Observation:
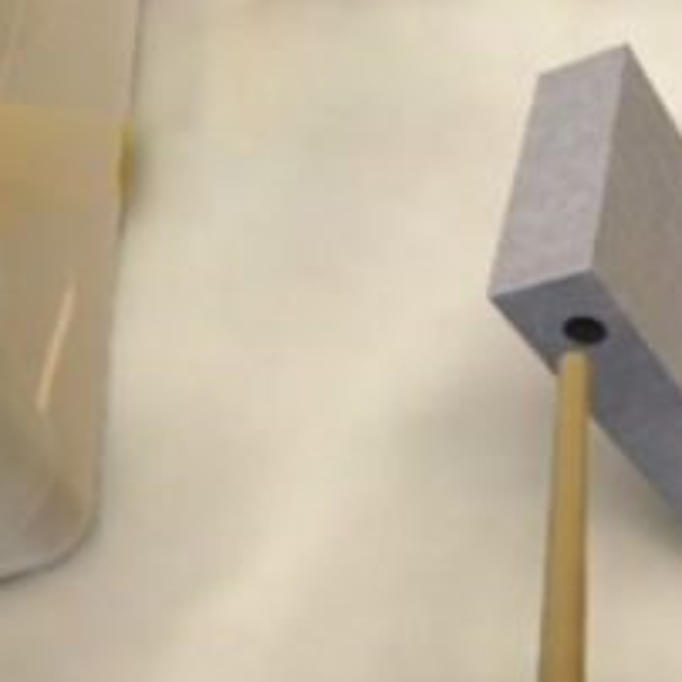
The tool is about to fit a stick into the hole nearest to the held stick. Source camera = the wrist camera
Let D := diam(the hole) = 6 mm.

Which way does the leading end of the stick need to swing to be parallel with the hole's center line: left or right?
right
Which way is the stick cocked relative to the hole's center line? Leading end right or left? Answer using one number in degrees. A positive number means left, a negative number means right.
+5
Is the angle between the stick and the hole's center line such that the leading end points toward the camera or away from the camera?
away
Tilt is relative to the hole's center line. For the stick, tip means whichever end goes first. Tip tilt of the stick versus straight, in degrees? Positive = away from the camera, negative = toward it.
+10°
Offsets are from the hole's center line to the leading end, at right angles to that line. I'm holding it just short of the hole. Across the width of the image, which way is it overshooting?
To the left.
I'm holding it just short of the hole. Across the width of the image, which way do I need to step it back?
To the right.
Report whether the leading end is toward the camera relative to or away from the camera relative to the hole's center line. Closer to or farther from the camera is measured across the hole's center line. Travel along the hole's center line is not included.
toward
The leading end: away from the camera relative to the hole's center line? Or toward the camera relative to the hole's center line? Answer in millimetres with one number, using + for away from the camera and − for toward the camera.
-3
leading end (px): (573, 361)
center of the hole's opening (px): (585, 330)
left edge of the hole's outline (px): (562, 327)
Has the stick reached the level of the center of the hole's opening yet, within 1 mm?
no
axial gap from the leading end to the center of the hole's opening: 8 mm
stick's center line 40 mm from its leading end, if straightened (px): (522, 670)
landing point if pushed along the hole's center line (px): (581, 314)
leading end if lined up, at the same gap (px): (577, 377)
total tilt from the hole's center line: 11°
